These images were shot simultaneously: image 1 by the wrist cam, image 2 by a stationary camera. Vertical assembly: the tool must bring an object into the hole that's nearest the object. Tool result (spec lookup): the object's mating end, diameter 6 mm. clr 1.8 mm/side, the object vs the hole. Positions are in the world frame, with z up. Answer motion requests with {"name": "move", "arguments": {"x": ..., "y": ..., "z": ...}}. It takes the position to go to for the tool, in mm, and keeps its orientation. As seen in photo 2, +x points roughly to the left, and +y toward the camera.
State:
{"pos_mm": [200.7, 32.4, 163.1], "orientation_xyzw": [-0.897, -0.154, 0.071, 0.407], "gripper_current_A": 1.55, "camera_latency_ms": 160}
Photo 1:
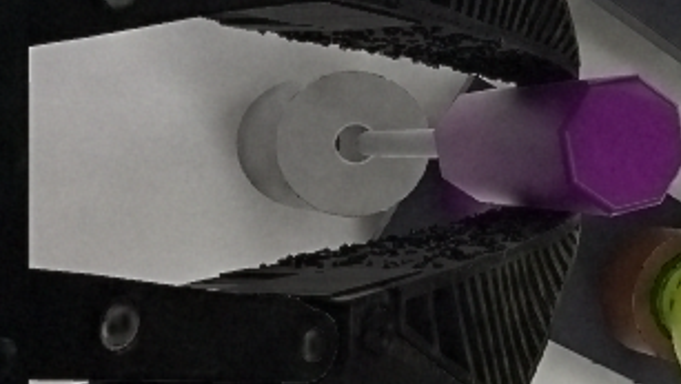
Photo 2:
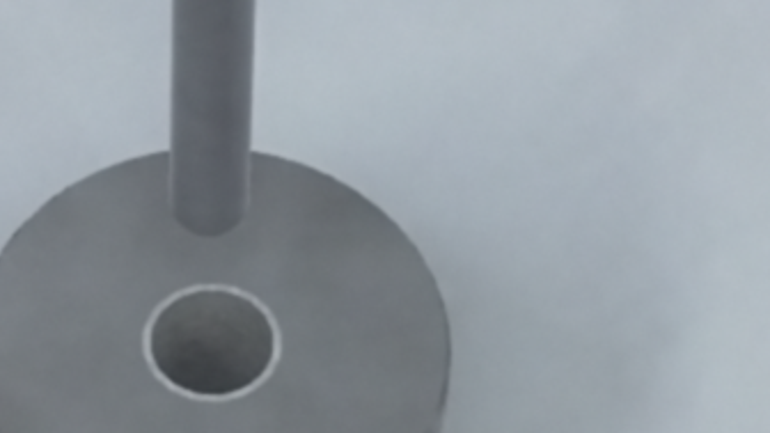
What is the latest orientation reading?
[-0.897, -0.154, 0.071, 0.407]
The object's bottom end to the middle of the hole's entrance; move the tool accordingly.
{"name": "move", "arguments": {"x": 200.2, "y": 33.9, "z": 147.1}}
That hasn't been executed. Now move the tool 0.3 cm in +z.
{"name": "move", "arguments": {"x": 200.7, "y": 32.4, "z": 166.1}}
